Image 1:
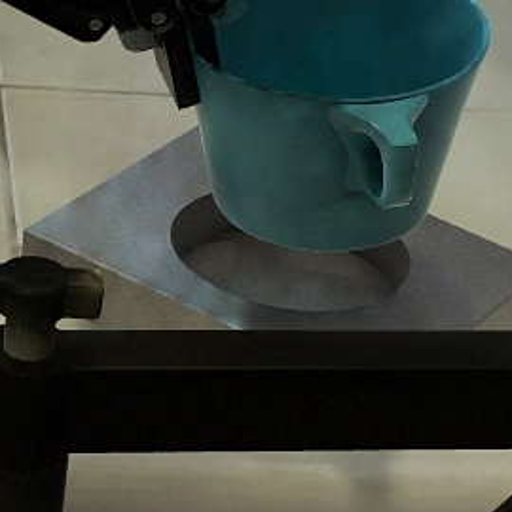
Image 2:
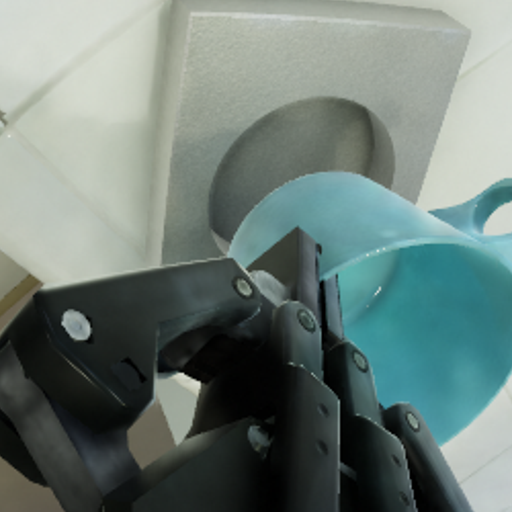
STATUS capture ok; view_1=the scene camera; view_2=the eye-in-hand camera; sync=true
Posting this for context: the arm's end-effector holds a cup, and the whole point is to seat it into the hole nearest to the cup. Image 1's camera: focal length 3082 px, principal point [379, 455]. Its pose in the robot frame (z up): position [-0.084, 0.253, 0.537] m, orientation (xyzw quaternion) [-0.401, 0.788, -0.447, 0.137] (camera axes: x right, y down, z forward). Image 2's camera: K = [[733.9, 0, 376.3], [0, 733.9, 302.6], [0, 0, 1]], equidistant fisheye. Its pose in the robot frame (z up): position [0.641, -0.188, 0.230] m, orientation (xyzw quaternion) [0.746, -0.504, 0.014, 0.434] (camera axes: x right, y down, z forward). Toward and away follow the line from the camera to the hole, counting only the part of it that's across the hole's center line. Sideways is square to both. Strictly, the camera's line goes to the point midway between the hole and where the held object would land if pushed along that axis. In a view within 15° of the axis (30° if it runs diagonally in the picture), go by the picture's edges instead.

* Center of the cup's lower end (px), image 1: [321, 200]
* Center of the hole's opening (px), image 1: [291, 246]
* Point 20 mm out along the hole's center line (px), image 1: [298, 193]
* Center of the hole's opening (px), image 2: [306, 192]
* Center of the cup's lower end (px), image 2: [315, 255]
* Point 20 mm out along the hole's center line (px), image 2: [328, 222]
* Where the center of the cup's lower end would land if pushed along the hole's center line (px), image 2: [289, 217]
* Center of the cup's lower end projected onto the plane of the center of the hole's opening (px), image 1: [311, 264]
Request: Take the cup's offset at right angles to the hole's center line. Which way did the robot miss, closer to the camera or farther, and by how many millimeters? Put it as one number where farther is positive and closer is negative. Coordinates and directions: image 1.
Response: -9.4 mm
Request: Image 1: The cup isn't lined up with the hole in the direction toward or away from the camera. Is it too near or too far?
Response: Too near
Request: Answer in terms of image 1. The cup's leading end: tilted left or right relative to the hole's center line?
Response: Right
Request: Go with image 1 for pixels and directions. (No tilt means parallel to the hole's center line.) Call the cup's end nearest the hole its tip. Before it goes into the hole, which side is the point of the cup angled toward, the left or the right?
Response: It's angled toward the right.
